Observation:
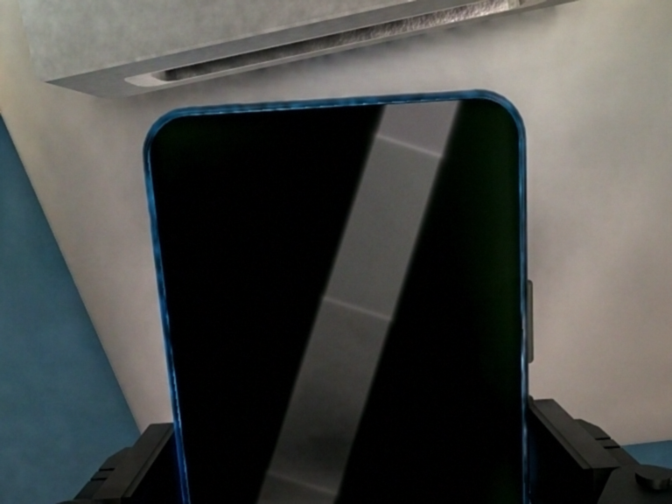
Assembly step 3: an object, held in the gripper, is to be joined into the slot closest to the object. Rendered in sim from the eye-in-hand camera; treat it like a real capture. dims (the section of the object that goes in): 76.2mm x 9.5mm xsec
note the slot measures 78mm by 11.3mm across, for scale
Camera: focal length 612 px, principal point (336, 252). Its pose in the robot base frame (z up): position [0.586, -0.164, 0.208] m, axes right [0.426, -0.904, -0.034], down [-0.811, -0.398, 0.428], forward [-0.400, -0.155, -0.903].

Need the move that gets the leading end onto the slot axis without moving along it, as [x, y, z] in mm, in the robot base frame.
[0.2, -3.5, -5.8]
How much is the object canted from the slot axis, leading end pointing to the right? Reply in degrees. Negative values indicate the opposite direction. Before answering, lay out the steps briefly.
Leading end at (329, 97)
50 mm back along its center line: (345, 339)
If it were straight, that would be at (373, 339)
The difference has a component of 28.7 px to the left
At about 4.76 px/mm, that's 28.7 / 4.76 = 6.0 mm
Its tail end leans asin(6.0 / 50) = 7° that way, so its leading end points to the right
=> +7
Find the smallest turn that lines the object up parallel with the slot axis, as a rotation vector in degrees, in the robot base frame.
[0, 4, 7]
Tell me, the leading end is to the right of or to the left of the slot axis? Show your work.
Leading end at (329, 97), slot at (335, 40)
Gap along the axis ≈ 12.0 mm
Pushed straight in, it lands at (318, 36)
Its miss has a component of 16.3 px to the left
Scale that way ≈ 4.96 px/mm
Offset = 16.3 / 4.96 = 3.3 mm
=> Left
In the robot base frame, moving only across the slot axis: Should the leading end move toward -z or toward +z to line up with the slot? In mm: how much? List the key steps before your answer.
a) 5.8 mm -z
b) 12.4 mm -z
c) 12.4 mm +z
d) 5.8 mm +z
Move to the right ≈ 3.3 mm, along [0.58, -0.81, -0.07]
Move away from the viewer ≈ 5.9 mm, along [-0.30, -0.14, -0.94]
z: 3.3 × -0.07 + 5.9 × -0.94 = -5.8 mm
=> a
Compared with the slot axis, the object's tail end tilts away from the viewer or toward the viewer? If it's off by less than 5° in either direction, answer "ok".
ok
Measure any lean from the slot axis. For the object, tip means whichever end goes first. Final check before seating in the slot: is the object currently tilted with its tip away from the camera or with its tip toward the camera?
It is tilted with its tip 3° toward the camera.
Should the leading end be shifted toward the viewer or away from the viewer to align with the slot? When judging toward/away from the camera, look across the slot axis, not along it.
Away
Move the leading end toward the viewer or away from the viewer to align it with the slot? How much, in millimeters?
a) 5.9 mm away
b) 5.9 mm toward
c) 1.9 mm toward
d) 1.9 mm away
a
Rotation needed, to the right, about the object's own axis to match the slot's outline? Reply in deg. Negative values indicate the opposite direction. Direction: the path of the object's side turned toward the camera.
-5
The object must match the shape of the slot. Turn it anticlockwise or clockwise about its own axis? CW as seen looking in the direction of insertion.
Anticlockwise
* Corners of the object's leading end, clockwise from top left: (157, 107), (501, 84), (489, 89), (169, 110)
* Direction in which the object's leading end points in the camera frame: [-0.06, -0.98, -0.16]
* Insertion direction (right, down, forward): [-0.18, -0.98, -0.10]
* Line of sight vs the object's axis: 85°
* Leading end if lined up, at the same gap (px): (346, 98)
